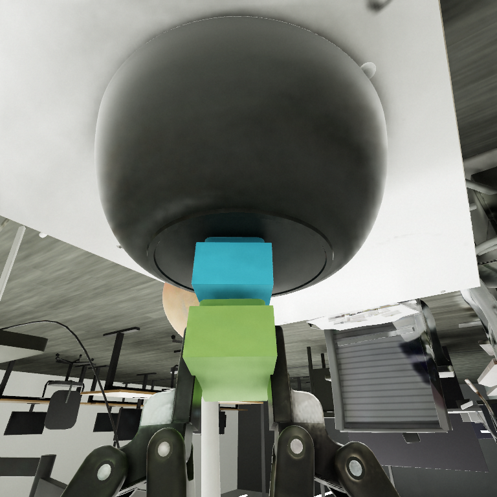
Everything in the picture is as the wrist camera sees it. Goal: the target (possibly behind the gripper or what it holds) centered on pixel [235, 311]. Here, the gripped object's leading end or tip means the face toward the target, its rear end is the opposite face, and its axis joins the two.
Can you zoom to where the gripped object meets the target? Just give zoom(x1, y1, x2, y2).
zoom(150, 260, 300, 410)
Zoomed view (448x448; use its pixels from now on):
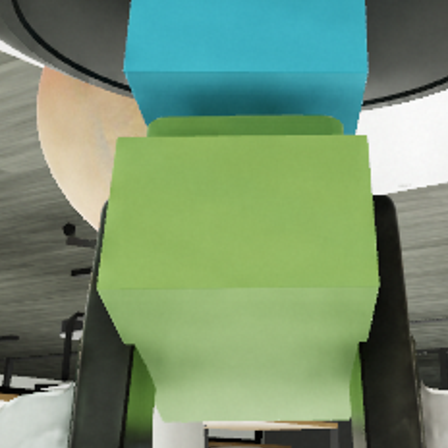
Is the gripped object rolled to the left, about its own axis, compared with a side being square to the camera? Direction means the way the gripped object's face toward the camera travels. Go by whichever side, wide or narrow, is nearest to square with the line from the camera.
Yes
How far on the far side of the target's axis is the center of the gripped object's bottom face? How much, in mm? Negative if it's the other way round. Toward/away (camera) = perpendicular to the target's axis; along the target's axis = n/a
1.8
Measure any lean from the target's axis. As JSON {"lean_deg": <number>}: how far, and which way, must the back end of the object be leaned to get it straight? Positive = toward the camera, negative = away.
{"lean_deg": -9.3}
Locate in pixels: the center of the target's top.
(255, 152)
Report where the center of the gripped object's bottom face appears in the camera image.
(252, 207)
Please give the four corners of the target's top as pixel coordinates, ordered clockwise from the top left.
(120, 71), (369, 72), (345, 205), (178, 205)
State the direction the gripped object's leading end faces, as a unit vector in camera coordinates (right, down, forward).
[-0.01, -0.77, 0.64]
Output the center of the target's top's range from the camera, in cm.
14.3 cm
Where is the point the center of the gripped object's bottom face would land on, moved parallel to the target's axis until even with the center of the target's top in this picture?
(253, 155)
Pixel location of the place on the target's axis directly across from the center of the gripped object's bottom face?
(253, 204)
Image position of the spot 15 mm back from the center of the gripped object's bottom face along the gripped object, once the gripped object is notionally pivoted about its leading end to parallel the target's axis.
(249, 308)
